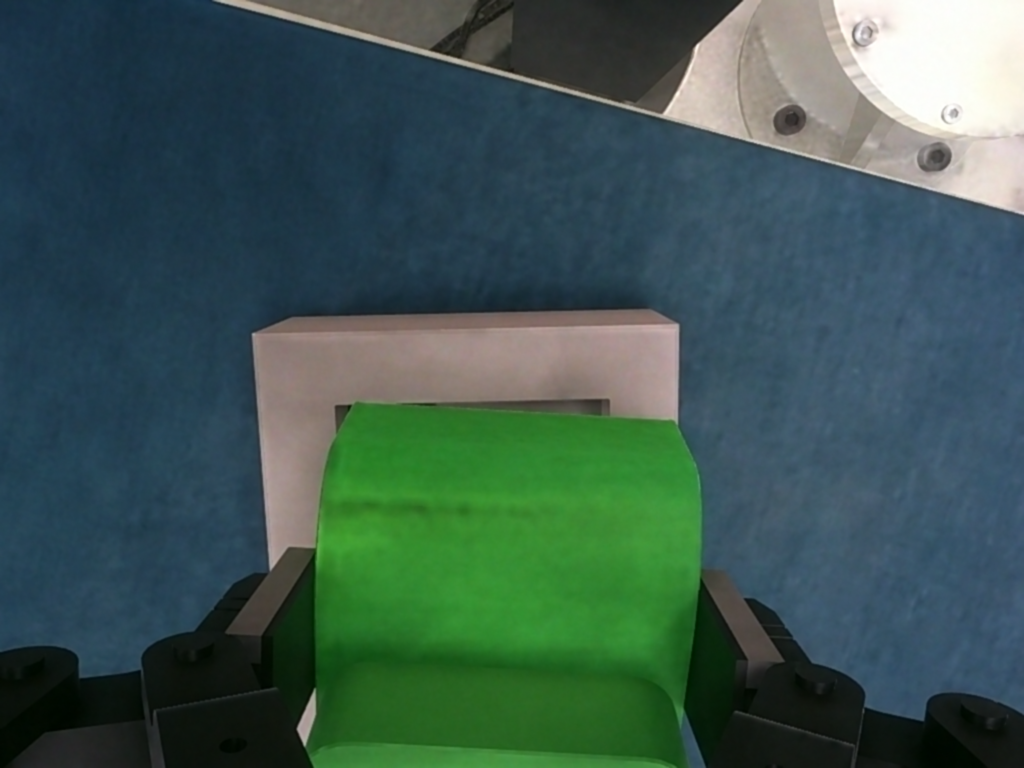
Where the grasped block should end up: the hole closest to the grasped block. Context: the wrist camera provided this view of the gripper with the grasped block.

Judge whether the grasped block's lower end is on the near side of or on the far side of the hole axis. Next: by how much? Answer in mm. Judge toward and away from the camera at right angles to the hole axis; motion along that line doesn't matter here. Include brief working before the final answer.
Leading end at [505, 552], hole at [476, 533]
Gap along the axis ≈ 31.3 mm
Pushed straight in, it lands at [505, 504]
Its miss has a component of 29.6 px to the near side
Scale that way ≈ 3.95 px/mm
Offset = 29.6 / 3.95 = 7.5 mm
Answer: Near side, 7.5 mm
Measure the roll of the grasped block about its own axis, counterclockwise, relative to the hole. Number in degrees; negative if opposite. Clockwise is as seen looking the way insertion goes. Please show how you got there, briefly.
Across its leading end, its midline runs from [353, 543] to [657, 560]
Matched to the hole, that would run from [354, 554] to [658, 550]
So it's rolled about 5° clockwise
Answer: -5
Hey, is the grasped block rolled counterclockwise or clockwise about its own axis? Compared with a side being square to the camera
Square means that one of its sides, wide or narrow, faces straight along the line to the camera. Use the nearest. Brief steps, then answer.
Across its leading end, its midline runs from [353, 543] to [657, 560]
Square to the camera, that would run from [353, 547] to [657, 557]
So it's rolled about 2° clockwise
Answer: Clockwise
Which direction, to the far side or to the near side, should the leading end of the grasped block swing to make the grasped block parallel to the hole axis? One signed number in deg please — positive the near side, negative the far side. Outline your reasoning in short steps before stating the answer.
Leading end at [505, 552]
50 mm back along its center line: [500, 720]
If it were straight, that would be at [507, 677]
The difference has a component of 44.9 px to the far side
At about 6.18 px/mm, that's 44.9 / 6.18 = 7.3 mm
Its tail end leans asin(7.3 / 50) = 8° that way, so its leading end points to the near side
Answer: -8
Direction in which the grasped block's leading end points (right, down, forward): [0.01, -0.32, 0.95]
